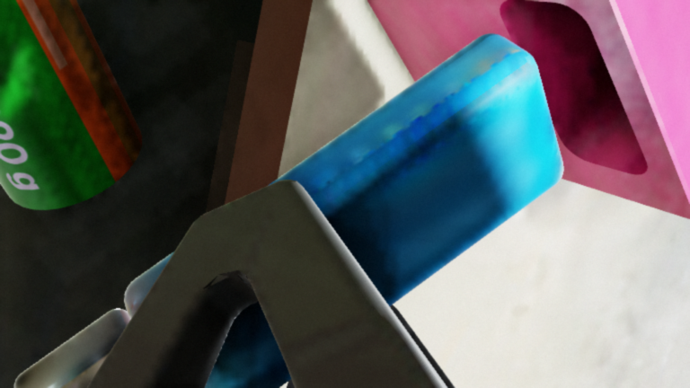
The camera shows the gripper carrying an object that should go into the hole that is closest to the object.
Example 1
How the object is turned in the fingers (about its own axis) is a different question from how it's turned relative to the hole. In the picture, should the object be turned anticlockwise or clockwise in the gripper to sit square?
anticlockwise
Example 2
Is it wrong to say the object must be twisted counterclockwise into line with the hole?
No
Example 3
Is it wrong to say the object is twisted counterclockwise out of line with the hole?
Yes
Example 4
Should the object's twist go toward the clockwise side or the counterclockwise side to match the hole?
counterclockwise
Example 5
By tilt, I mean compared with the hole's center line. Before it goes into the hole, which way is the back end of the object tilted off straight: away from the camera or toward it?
The back end is tilted 6.7° away from the camera.
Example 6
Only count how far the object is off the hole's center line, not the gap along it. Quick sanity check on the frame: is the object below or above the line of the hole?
Above
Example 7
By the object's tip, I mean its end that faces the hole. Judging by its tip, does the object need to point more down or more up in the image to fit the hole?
up
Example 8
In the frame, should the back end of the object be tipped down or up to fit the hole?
down
